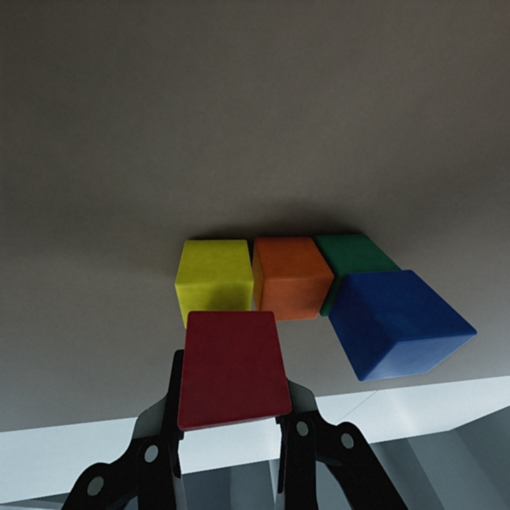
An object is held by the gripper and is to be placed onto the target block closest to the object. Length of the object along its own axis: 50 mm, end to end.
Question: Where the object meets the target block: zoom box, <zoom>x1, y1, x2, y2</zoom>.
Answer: <zoom>80, 220, 330, 470</zoom>
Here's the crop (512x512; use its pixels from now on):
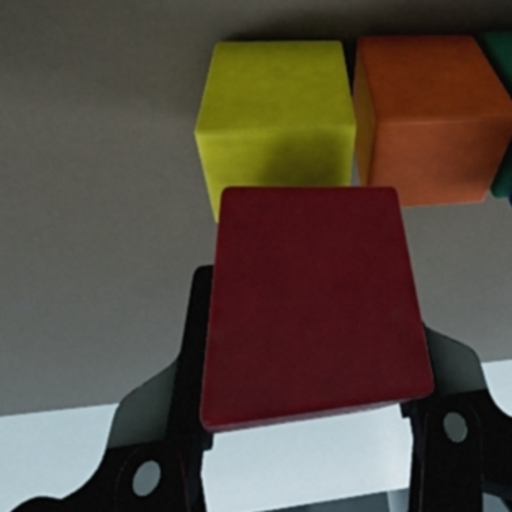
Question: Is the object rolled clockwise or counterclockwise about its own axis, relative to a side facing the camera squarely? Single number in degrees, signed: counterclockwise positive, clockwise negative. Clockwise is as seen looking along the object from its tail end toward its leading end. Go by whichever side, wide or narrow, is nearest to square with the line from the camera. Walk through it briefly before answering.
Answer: Across its leading end, its midline runs from (221, 220) to (374, 217)
Square to the camera, that would run from (222, 225) to (377, 212)
So it's rolled about 9° clockwise
=> -9
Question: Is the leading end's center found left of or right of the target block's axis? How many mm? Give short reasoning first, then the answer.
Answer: Leading end at (301, 218), target block at (280, 180)
Gap along the axis ≈ 14.1 mm
Pushed straight on, it lands at (300, 182)
Its miss has a component of 20.2 px right
Scale that way ≈ 2.93 px/mm
Offset = 20.2 / 2.93 = 6.9 mm
=> Right, 6.9 mm
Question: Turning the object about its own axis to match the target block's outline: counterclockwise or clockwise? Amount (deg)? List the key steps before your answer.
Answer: Across its leading end, its midline runs from (221, 220) to (374, 217)
Matched to the target block, that would run from (221, 225) to (377, 212)
So it's rolled about 9° clockwise
=> Counterclockwise, 9 degrees
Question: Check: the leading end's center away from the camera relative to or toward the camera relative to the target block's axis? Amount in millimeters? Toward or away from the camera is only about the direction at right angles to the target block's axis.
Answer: Away, 1.8 mm
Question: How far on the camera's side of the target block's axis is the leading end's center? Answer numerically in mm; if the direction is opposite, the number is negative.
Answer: -1.8
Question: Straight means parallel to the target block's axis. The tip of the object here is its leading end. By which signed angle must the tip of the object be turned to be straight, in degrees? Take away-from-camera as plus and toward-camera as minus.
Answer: +11°
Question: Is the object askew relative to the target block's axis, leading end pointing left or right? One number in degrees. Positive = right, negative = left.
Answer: -1
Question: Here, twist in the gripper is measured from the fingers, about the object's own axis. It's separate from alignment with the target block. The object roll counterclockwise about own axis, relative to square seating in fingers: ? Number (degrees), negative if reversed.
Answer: -10
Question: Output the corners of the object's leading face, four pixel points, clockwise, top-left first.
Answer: (222, 183), (397, 183), (357, 243), (220, 248)
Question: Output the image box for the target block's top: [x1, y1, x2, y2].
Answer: [192, 126, 357, 226]
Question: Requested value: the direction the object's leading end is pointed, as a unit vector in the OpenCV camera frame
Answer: [-0.12, -0.76, 0.64]
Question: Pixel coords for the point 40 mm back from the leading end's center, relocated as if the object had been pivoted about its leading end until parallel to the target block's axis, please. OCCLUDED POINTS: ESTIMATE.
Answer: (305, 361)
